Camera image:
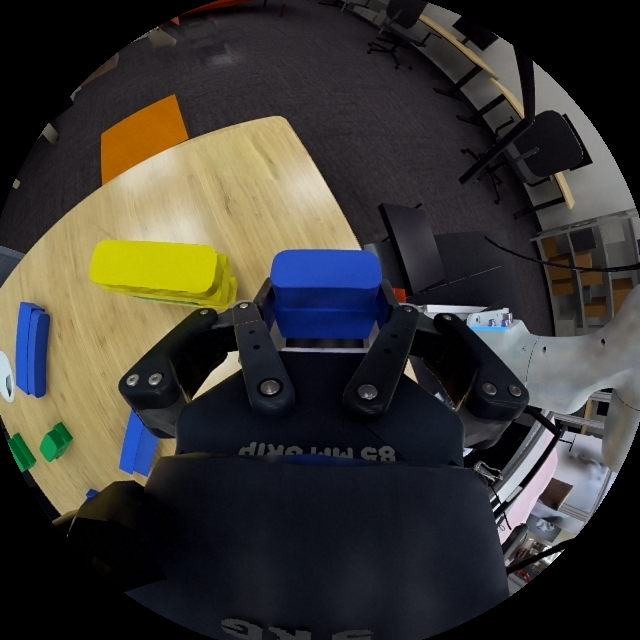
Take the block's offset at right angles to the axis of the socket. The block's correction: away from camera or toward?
Toward the camera.
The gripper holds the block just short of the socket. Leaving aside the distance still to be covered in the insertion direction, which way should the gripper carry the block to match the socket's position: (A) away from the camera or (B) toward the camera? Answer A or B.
B
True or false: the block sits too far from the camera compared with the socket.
True
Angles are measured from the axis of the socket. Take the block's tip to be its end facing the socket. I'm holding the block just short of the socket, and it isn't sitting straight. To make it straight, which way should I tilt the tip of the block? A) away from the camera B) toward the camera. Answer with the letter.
B
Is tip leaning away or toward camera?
away
